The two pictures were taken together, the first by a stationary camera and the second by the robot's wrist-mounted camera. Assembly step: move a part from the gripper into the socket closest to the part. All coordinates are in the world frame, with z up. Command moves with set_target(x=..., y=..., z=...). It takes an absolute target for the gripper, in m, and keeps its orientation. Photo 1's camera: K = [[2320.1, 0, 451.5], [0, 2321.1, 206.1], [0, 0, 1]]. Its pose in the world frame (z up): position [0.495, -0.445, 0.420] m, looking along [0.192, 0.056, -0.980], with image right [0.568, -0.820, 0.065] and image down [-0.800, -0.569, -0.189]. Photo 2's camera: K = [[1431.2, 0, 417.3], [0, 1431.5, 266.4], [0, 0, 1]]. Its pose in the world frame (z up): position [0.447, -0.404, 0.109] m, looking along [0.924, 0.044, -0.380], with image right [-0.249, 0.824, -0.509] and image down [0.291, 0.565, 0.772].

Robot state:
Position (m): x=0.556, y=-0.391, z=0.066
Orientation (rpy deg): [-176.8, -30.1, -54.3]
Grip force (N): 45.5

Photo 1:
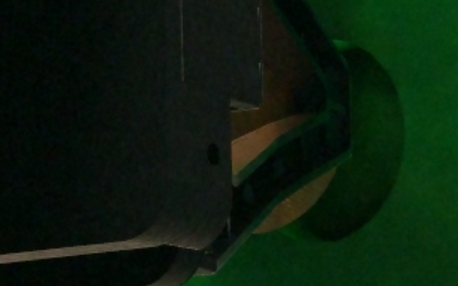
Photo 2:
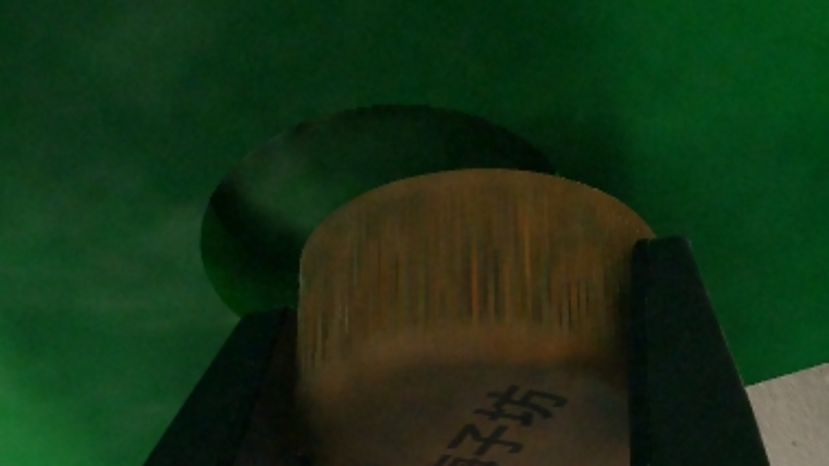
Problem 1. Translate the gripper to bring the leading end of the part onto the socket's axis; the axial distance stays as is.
set_target(x=0.559, y=-0.396, z=0.071)

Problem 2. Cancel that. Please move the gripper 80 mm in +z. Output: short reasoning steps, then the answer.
Now at x=0.556, y=-0.391, z=0.066
Move by x=0.000, y=0.000, z=0.080
x: 0.556 + 0.000 = 0.556
y: -0.391 + 0.000 = -0.391
z: 0.066 + 0.080 = 0.146
Final answer: set_target(x=0.556, y=-0.391, z=0.146)
